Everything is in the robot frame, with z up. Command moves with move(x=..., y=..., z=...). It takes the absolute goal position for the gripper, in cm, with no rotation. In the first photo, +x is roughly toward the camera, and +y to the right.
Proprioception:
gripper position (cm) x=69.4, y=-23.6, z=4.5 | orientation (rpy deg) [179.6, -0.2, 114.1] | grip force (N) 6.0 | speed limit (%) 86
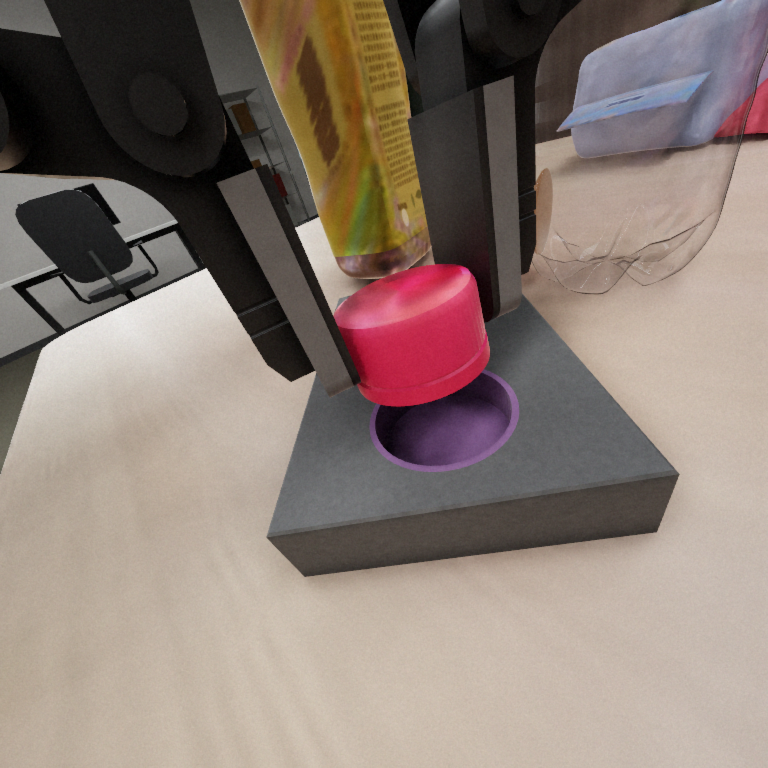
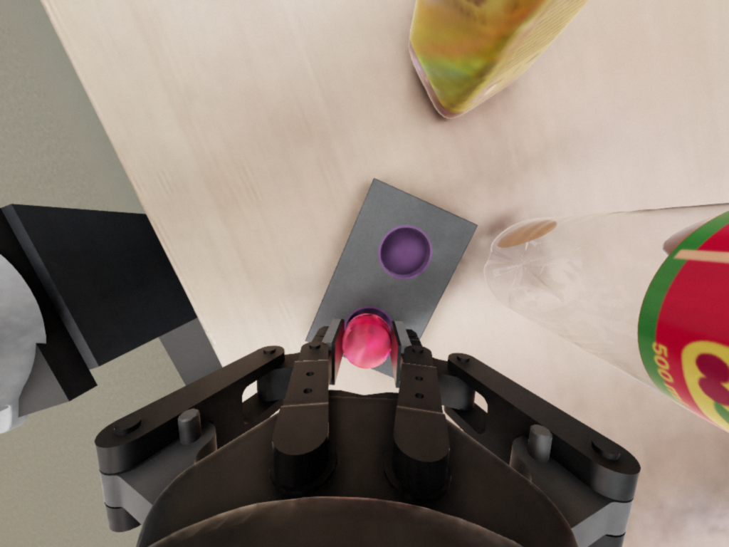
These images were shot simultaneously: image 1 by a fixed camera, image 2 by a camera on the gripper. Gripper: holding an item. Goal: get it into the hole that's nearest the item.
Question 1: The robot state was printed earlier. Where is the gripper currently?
x=69.4, y=-23.6, z=4.5
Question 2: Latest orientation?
[179.6, -0.2, 114.1]
